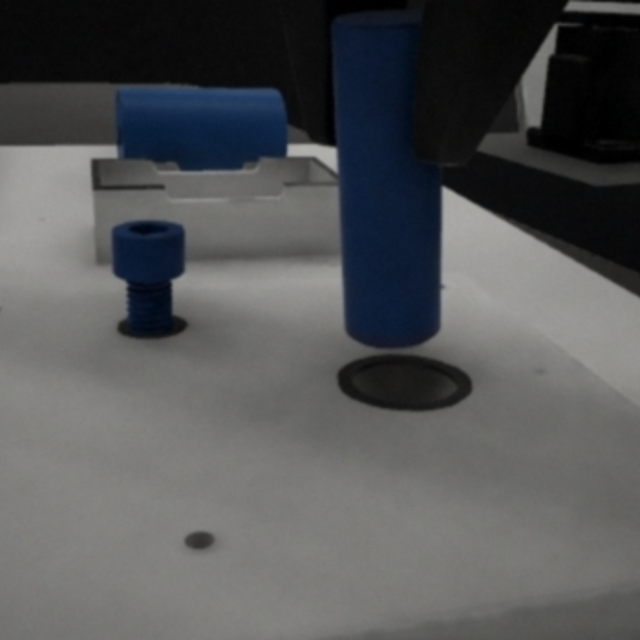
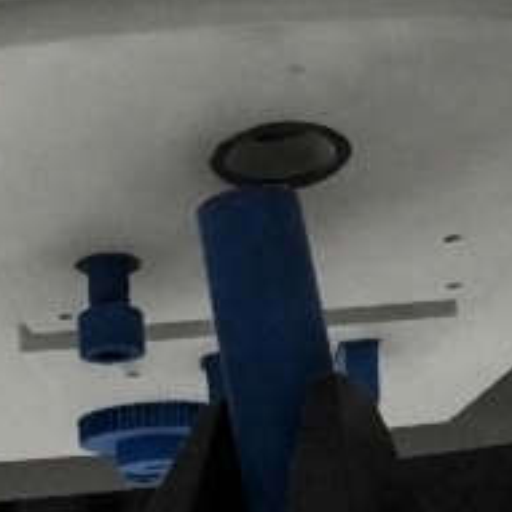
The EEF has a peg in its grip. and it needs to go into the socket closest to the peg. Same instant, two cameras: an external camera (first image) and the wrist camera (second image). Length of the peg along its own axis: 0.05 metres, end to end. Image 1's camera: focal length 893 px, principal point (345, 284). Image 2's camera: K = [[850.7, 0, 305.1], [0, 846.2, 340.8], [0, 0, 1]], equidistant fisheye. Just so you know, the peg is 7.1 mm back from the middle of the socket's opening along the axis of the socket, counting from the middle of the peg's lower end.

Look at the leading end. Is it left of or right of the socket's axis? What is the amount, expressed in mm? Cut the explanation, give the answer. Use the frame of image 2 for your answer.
6 mm left
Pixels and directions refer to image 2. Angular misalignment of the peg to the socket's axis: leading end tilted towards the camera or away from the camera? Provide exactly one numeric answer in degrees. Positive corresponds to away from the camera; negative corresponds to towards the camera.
-6
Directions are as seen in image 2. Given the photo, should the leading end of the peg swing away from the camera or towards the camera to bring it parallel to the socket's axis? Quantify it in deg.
6 deg away
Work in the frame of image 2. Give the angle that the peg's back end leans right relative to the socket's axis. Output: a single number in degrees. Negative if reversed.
4
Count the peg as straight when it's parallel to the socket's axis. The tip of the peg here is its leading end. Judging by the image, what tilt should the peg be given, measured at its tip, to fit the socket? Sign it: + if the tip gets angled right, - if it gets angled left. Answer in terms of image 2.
4°
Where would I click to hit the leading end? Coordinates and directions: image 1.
(392, 327)
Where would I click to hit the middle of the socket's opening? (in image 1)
(404, 380)
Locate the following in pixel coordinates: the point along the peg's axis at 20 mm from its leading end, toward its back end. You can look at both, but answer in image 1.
(390, 213)
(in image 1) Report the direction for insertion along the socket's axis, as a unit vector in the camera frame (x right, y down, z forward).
[-0.04, 0.95, 0.31]
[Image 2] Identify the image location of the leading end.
(247, 203)
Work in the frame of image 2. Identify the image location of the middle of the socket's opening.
(280, 158)
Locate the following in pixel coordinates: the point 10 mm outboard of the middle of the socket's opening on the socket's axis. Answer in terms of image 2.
(287, 216)
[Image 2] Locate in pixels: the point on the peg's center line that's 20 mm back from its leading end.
(269, 330)
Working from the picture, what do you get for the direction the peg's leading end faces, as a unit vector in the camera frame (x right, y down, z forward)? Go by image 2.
[-0.18, -0.97, 0.17]
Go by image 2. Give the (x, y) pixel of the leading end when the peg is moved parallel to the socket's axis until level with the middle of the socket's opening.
(243, 162)
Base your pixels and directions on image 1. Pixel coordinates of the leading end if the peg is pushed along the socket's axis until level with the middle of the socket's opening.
(390, 366)
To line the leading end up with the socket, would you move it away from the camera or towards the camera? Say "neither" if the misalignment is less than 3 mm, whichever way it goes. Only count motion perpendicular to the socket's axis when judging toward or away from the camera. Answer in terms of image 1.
towards
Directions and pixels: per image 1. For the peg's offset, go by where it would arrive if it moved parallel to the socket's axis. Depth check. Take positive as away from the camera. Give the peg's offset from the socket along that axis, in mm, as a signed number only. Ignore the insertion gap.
+5
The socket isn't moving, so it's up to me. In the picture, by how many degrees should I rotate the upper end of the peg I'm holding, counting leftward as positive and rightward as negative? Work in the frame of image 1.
-4°
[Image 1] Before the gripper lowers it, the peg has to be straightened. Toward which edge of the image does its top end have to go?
Right
